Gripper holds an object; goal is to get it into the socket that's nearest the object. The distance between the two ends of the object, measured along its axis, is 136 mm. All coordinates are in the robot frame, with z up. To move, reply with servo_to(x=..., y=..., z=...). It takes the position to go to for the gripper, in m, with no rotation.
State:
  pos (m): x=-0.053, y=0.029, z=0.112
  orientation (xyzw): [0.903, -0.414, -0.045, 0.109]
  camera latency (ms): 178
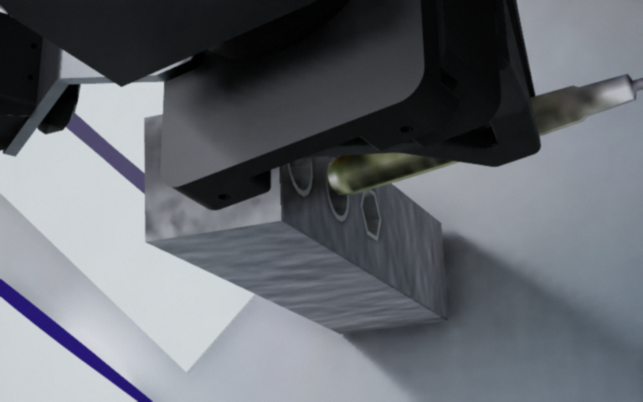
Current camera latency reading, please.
178 ms
